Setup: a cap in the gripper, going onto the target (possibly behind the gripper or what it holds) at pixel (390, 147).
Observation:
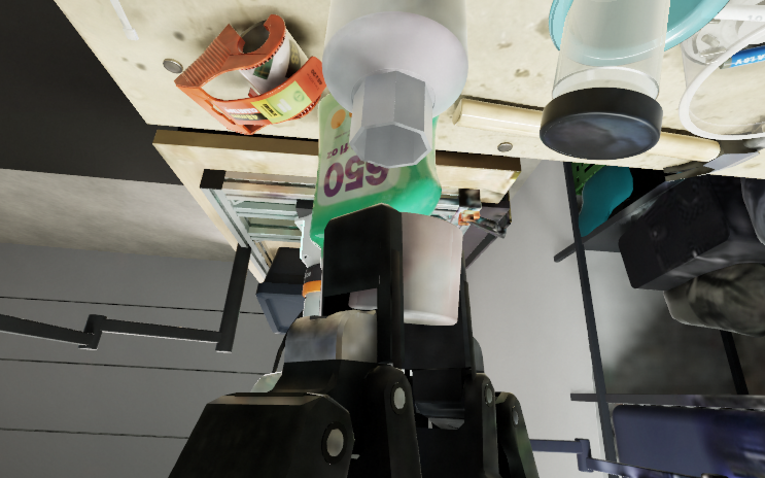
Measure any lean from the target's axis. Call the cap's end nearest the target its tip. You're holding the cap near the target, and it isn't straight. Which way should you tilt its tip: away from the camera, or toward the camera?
away
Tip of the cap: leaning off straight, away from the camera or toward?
Toward
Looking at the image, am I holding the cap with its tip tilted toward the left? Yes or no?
No
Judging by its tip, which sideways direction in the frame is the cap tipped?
Right
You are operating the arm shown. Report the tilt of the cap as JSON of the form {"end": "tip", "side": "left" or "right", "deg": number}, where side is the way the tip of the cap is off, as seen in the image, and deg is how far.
{"end": "tip", "side": "right", "deg": 4}
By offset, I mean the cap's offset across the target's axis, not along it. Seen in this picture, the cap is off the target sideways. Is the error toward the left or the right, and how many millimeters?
Toward the right, 6.3 mm
